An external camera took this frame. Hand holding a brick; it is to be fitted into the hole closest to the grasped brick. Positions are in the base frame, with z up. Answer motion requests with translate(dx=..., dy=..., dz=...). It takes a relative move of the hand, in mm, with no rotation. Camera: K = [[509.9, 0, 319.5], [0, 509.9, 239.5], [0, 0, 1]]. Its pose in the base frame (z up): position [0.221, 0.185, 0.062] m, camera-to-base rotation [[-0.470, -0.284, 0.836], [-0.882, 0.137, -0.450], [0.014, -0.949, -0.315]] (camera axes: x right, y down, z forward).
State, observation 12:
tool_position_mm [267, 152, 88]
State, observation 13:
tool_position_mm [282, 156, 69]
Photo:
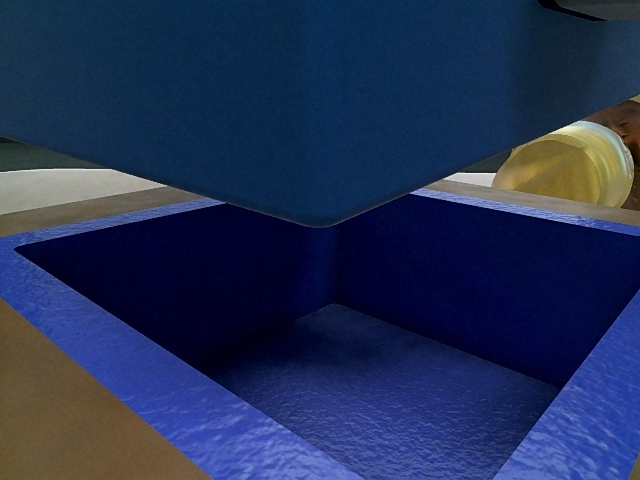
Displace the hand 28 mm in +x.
translate(dx=28, dy=0, dz=0)

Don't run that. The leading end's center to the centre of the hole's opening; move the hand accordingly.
translate(dx=-4, dy=-6, dz=-19)

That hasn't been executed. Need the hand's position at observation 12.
[267, 152, 88]
